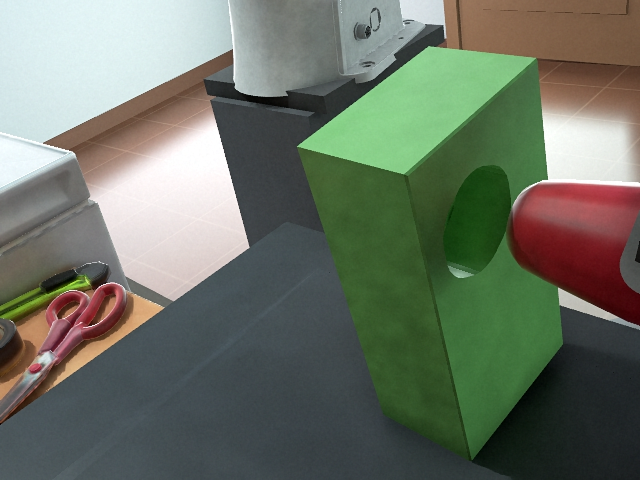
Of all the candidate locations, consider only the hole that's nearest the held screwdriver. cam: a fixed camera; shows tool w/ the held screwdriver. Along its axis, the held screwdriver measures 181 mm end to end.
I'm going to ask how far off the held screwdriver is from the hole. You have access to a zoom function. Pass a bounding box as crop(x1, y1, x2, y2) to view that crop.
crop(360, 30, 640, 310)
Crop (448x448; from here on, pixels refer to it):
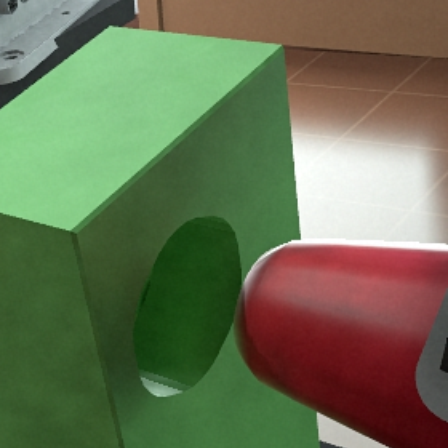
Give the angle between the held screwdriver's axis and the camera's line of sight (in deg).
63°
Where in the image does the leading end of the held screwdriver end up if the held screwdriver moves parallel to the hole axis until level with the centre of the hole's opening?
(191, 286)
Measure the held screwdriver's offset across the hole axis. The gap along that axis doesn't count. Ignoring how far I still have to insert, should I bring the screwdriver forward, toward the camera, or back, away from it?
I should bring it back.
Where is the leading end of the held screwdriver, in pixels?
(256, 304)
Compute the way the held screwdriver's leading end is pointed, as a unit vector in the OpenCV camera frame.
[-0.71, -0.24, 0.67]
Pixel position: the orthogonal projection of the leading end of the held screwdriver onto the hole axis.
(254, 326)
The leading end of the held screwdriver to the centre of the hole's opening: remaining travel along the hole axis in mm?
10.9 mm
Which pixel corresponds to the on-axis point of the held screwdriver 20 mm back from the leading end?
(392, 338)
